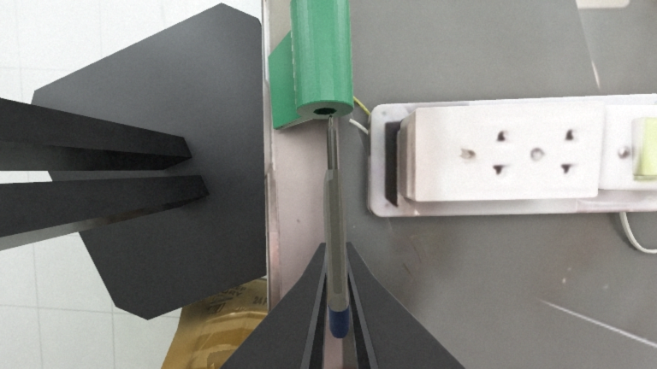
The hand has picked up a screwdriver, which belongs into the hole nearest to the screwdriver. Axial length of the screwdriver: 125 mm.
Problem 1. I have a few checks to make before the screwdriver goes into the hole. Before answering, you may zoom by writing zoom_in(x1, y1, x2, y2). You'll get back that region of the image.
zoom_in(270, 80, 370, 180)
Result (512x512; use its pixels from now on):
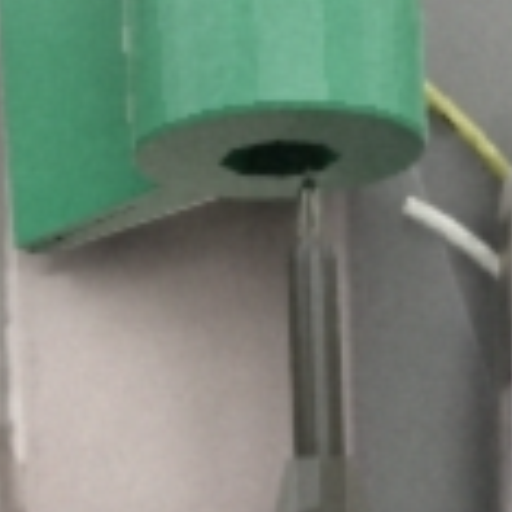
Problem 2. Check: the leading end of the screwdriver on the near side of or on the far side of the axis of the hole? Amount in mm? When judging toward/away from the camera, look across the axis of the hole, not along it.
near side, 3 mm
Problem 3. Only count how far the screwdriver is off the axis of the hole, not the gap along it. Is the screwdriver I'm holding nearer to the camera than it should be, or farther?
It's nearer than it should be.
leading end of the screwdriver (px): [307, 169]
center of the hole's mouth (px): [280, 160]
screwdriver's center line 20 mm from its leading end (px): [315, 362]
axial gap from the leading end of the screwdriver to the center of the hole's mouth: 2 mm
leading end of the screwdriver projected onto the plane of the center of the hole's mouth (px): [306, 148]
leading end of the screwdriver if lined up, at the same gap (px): [281, 180]
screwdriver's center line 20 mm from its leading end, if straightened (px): [317, 362]
